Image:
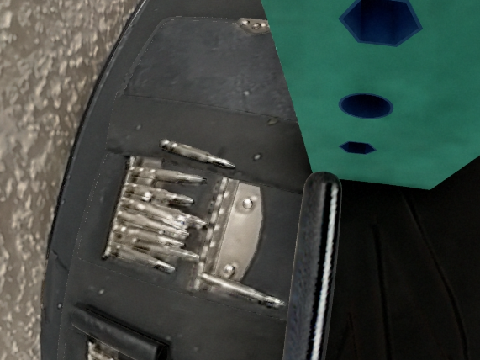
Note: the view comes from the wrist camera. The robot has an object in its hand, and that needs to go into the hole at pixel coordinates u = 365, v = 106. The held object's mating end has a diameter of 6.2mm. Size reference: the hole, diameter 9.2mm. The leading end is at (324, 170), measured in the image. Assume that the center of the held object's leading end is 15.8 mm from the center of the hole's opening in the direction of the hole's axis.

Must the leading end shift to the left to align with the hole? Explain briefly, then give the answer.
Leading end at (324, 170), hole at (365, 106)
Gap along the axis ≈ 15.8 mm
Pushed straight in, it lands at (333, 77)
Its miss has a component of 33.6 px to the left
Scale that way ≈ 5.84 px/mm
Offset = 33.6 / 5.84 = 5.8 mm
So: No
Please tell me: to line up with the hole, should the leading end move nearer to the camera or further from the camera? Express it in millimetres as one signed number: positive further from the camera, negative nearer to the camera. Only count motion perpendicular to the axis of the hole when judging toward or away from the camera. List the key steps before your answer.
Leading end at (324, 170), hole at (365, 106)
Gap along the axis ≈ 15.8 mm
Pushed straight in, it lands at (333, 77)
Its miss has a component of 26.9 px nearer to the camera
Scale that way ≈ 2.88 px/mm
Offset = 26.9 / 2.88 = 9.3 mm
So: 9.3
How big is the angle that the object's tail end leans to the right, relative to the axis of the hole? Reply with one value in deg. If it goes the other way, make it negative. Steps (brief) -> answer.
Leading end at (324, 170)
20 mm back along its center line: (310, 309)
If it were straight, that would be at (308, 312)
The difference has a component of 0.0 px to the right
At about 7.02 px/mm, that's 0.0 / 7.02 = 0.0 mm
Its tail end leans asin(0.0 / 20) = 0° that way
So: 0
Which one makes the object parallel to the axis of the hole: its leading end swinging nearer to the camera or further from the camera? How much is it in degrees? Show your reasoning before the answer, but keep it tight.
If it were straight, the object would be seen about 75° from end-on
It's seen about 80° from end-on
Its tail end leans 80 - 75 = 5° further from the camera, so its leading end points nearer to the camera
So: Further, 5°
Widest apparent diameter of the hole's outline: 50 px
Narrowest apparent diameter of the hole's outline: 23 px
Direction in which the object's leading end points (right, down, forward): [0.10, -0.99, -0.04]
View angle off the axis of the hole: 62°
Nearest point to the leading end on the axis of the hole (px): (360, 188)
